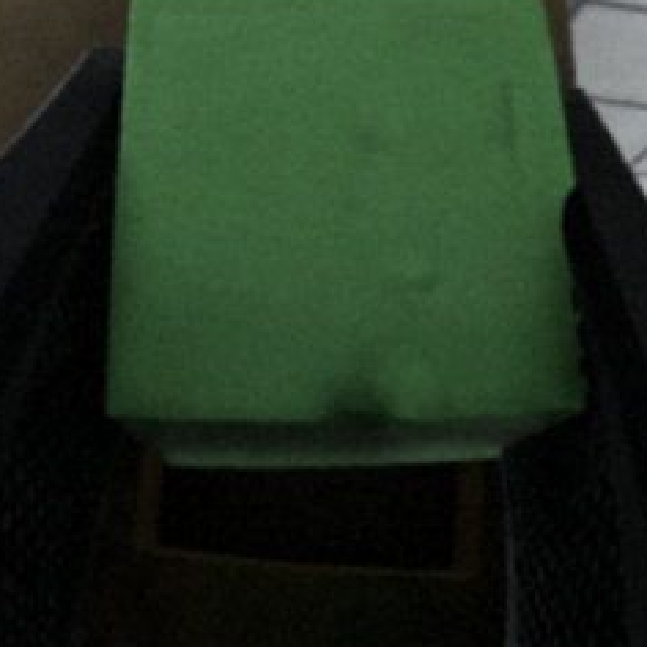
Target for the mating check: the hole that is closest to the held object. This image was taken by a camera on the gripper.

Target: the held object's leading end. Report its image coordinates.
(332,302)

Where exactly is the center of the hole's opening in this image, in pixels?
(318,399)

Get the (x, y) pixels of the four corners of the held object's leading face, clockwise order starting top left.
(179,154), (471,149), (503,457), (168,467)

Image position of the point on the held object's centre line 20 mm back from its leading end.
(343,238)

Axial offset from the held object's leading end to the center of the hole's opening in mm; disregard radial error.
Can't tell exactly when looking along the axis: about 0 to 9 mm. A side view would help.

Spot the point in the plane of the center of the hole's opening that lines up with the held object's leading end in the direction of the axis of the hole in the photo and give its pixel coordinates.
(332,303)

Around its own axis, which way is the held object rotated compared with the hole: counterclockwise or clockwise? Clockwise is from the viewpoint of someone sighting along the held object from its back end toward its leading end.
Counterclockwise

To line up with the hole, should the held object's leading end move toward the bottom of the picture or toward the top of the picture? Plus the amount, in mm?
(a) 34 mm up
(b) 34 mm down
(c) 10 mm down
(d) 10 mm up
c

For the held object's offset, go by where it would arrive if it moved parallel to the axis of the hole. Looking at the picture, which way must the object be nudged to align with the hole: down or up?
Down

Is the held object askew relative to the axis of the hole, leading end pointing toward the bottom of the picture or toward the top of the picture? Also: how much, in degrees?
1° down

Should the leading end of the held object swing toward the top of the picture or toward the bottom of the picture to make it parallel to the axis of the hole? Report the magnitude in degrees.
1° up

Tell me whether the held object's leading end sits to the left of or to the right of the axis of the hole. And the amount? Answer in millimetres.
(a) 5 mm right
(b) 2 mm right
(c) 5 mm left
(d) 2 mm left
b

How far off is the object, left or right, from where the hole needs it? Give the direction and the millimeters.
2 mm right

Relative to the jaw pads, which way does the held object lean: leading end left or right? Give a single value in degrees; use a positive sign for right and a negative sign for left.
-1

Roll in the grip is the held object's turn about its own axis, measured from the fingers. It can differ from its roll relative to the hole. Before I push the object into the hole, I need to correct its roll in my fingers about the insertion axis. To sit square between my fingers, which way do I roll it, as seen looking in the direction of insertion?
Clockwise

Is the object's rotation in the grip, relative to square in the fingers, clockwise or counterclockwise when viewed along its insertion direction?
Counterclockwise
